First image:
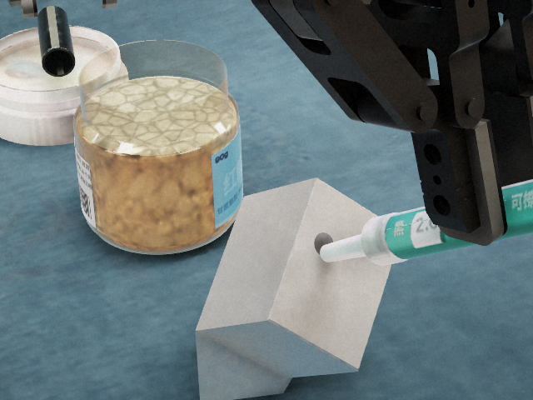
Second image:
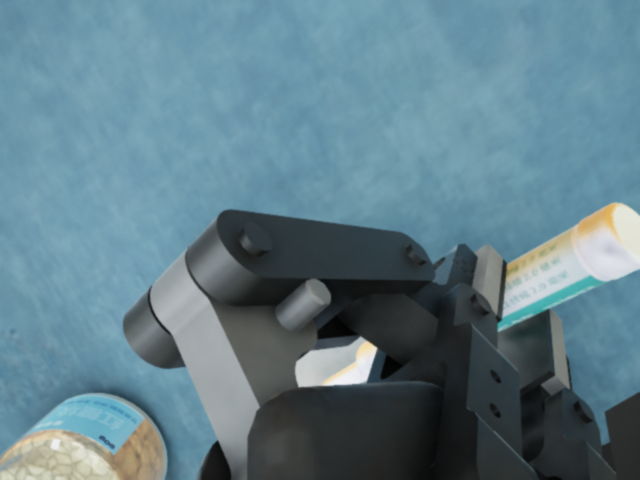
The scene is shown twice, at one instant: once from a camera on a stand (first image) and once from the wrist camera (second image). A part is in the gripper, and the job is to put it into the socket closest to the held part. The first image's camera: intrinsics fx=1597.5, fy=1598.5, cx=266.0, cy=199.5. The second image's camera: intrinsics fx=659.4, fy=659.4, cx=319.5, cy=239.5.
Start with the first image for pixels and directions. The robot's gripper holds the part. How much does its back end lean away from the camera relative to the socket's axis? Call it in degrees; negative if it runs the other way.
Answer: -1.5

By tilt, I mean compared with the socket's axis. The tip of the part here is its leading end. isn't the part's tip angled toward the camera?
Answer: no

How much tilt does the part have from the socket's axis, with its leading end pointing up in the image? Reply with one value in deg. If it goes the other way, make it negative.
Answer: -1.1

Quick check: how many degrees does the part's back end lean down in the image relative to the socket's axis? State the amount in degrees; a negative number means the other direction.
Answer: -1.1

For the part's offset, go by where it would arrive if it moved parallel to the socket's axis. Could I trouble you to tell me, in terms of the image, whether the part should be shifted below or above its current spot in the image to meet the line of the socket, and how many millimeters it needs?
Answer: Above, 3.2 mm

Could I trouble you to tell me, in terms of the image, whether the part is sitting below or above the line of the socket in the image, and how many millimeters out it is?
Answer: Below, 3.2 mm
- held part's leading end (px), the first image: (327, 253)
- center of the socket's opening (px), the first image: (324, 244)
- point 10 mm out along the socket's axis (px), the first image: (341, 240)
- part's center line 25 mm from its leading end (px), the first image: (370, 243)
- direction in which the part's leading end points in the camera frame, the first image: [-0.54, 0.16, 0.83]
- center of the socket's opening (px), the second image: (321, 392)
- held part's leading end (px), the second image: (328, 387)
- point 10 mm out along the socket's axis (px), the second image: (336, 383)
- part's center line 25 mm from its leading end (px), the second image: (366, 368)
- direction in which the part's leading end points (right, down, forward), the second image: [-0.51, 0.43, 0.74]
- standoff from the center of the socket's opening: 0.8 mm
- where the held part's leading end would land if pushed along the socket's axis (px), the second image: (327, 388)
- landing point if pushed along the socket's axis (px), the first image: (325, 253)

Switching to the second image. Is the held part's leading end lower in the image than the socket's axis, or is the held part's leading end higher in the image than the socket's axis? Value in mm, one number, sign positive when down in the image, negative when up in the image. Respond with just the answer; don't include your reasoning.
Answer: -0.1
